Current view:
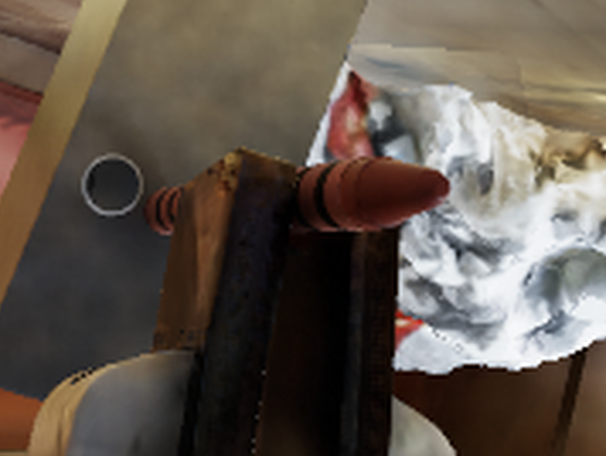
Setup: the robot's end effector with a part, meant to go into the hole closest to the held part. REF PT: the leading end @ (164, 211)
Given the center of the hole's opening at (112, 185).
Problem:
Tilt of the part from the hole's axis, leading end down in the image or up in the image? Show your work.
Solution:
Leading end at (164, 211)
50 mm back along its center line: (283, 201)
If it were straight, that would be at (281, 238)
The difference has a component of 36.9 px up in the image
At about 7.91 px/mm, that's 36.9 / 7.91 = 4.7 mm
Its rear end leans asin(4.7 / 50) = 5° that way, so its leading end points down in the image
Final answer: Down

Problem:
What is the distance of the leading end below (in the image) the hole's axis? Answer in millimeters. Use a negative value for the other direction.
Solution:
2.8

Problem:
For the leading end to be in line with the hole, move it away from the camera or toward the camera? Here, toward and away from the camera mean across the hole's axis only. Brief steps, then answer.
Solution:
Leading end at (164, 211), hole at (112, 185)
Gap along the axis ≈ 1.2 mm
Pushed straight in, it lands at (162, 211)
Its miss has a component of 53.6 px away from the camera
Scale that way ≈ 5.64 px/mm
Offset = 53.6 / 5.64 = 9.5 mm
Final answer: Toward

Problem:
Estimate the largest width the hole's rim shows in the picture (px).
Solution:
55

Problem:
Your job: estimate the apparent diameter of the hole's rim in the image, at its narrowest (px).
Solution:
53

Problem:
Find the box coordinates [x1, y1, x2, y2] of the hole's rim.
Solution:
[85, 157, 139, 212]

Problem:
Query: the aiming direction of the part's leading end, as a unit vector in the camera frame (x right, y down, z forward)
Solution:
[-0.42, 0.08, 0.90]

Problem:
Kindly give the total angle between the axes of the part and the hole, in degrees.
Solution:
5
